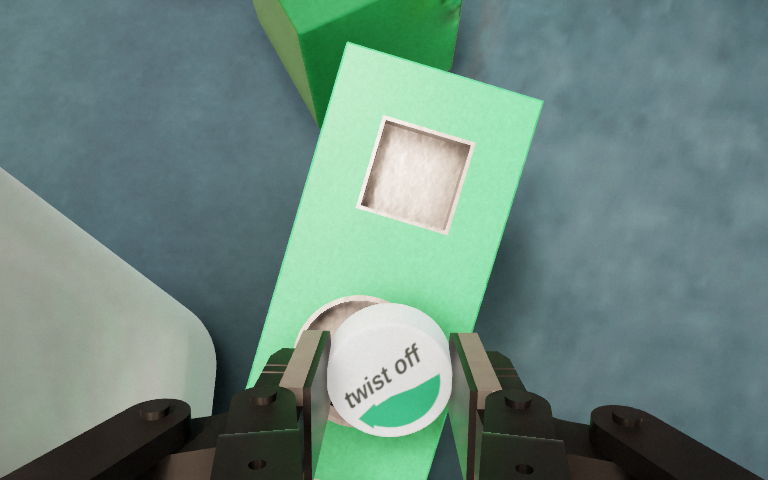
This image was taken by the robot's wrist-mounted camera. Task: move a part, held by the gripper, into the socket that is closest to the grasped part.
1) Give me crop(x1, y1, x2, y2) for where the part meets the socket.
crop(230, 150, 560, 480)
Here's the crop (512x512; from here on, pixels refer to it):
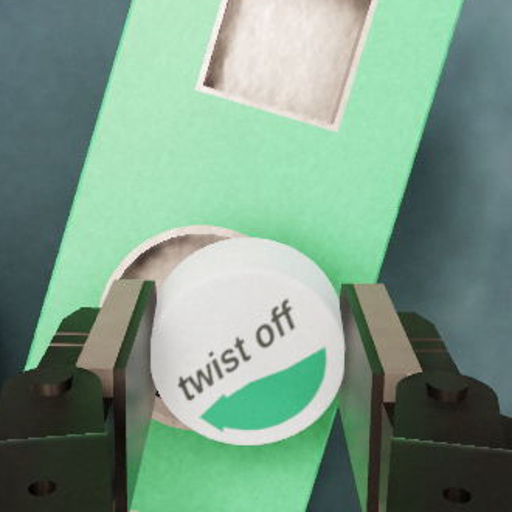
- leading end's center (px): [247, 325]
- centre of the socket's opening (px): [201, 328]
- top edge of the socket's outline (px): [200, 233]
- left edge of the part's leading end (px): [152, 325]
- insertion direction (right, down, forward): [0.00, -0.05, 1.00]
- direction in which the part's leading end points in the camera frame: [0.01, -0.26, 0.97]
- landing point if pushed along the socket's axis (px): [247, 318]
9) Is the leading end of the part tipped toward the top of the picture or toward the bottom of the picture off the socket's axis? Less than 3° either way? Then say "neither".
up
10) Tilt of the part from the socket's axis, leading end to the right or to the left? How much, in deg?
right, 0.4°
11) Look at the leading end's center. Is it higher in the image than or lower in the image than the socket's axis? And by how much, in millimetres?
higher, 1.8 mm
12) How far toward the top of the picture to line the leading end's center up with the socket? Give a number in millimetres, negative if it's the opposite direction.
-1.8
